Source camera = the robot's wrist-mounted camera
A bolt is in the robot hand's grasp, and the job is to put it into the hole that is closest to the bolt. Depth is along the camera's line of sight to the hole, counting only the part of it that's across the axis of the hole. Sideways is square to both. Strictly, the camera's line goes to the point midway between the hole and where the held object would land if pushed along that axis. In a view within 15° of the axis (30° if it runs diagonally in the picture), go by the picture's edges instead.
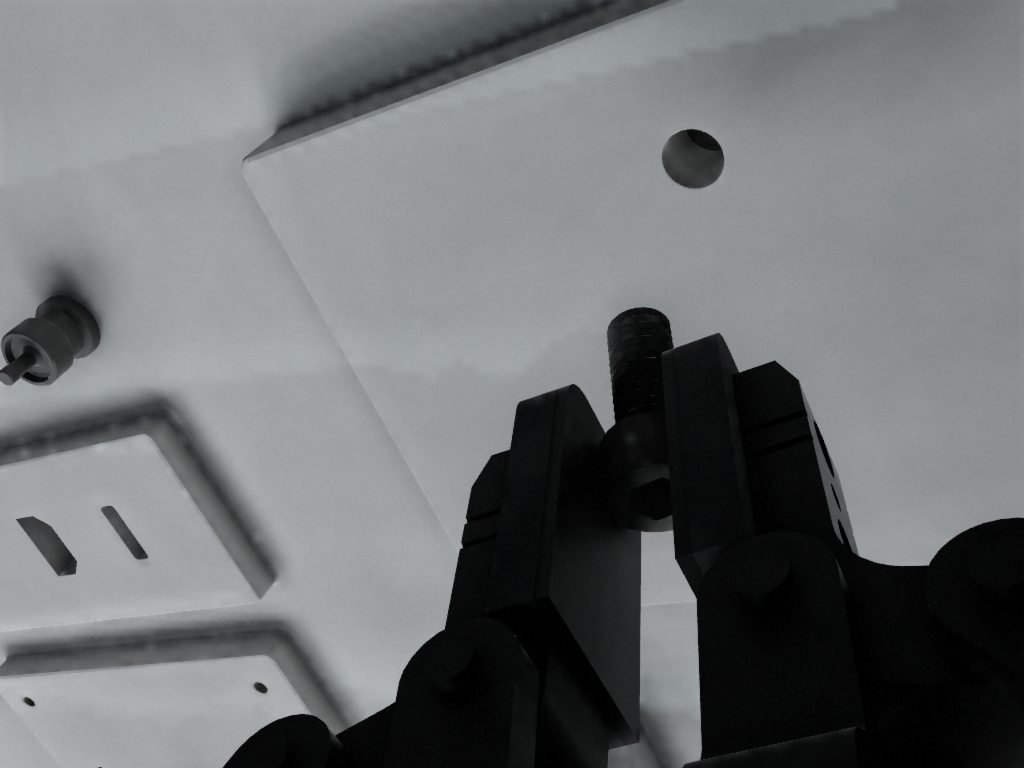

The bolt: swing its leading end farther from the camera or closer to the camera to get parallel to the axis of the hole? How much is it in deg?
2 deg farther

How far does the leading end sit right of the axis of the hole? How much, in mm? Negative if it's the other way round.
4.5

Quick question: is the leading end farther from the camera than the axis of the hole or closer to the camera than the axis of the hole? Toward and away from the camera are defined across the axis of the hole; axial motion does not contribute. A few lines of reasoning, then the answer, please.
Leading end at (638, 328), hole at (692, 159)
Gap along the axis ≈ 30.8 mm
Pushed straight in, it lands at (693, 222)
Its miss has a component of 55.4 px farther from the camera
Scale that way ≈ 6.11 px/mm
Offset = 55.4 / 6.11 = 9.1 mm
Answer: farther

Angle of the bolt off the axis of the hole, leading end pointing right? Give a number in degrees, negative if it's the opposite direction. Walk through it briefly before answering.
Leading end at (638, 328)
20 mm back along its center line: (652, 445)
If it were straight, that would be at (592, 416)
The difference has a component of 66.8 px right
At about 8.52 px/mm, that's 66.8 / 8.52 = 7.8 mm
Its rear end leans asin(7.8 / 20) = 23° that way, so its leading end points left
Answer: -23

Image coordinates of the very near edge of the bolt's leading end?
(651, 306)

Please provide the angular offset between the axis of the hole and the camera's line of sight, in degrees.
27

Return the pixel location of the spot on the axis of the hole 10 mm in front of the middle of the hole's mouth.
(675, 189)

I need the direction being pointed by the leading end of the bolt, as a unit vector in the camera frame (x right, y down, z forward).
[-0.01, -0.72, 0.69]
